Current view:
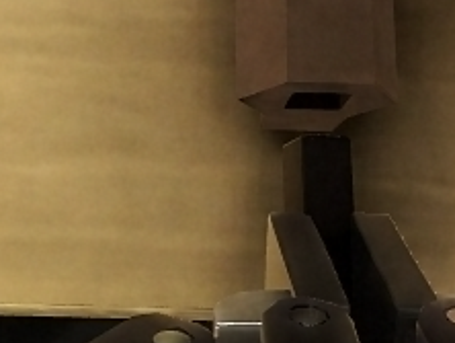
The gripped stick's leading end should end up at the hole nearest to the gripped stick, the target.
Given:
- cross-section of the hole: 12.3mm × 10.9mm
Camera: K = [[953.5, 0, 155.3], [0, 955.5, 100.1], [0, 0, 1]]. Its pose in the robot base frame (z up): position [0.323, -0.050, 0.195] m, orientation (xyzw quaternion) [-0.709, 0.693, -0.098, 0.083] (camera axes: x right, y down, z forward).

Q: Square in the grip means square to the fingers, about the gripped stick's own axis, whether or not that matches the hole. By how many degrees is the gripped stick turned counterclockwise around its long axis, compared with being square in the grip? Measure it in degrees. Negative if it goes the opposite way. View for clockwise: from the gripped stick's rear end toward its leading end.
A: -14
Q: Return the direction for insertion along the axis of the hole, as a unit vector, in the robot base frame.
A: [1.00, 0.00, 0.00]
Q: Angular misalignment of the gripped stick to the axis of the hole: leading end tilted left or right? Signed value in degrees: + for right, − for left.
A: -1
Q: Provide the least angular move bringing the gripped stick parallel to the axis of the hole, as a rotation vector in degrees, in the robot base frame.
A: [0, 0, -1]
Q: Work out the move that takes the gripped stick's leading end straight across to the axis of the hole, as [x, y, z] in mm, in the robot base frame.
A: [0.0, -0.5, 0.0]
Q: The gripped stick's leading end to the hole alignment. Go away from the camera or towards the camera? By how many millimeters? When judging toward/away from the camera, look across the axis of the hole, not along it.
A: 0 mm
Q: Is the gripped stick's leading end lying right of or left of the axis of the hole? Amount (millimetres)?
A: left, 1 mm
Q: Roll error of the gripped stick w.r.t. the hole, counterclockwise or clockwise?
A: clockwise
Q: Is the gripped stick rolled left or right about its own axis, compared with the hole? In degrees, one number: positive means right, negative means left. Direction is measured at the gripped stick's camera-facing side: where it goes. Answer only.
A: 13
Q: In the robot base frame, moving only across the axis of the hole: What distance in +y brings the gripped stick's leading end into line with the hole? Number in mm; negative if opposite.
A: -1
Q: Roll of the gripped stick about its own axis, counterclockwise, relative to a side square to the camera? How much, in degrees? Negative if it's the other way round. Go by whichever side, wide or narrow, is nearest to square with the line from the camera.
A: -23
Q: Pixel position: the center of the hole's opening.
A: [317, 101]
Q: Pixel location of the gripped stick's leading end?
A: [315, 140]
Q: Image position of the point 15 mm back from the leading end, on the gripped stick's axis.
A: [318, 221]
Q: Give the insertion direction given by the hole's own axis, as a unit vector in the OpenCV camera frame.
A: [0.02, -0.97, 0.25]
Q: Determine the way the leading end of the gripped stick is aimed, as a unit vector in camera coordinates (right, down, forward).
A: [0.00, -0.97, 0.25]
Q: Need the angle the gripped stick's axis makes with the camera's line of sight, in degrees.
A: 78°
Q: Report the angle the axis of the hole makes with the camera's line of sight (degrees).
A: 75°
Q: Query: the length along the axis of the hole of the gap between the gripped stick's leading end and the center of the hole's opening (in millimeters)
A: 7 mm
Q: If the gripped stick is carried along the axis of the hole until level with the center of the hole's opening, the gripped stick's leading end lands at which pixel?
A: [314, 101]
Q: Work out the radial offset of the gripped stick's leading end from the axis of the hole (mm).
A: 1 mm
